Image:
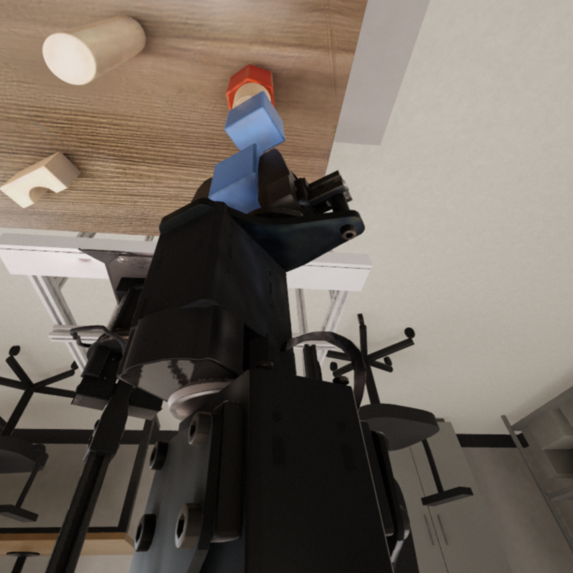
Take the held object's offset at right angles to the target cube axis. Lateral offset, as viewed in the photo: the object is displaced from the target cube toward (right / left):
Left
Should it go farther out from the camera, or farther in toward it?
Farther in toward the camera, 12.4 mm.
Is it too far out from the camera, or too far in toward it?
Too far out from the camera, 12.4 mm.
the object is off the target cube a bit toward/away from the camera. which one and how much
away, 12.4 mm
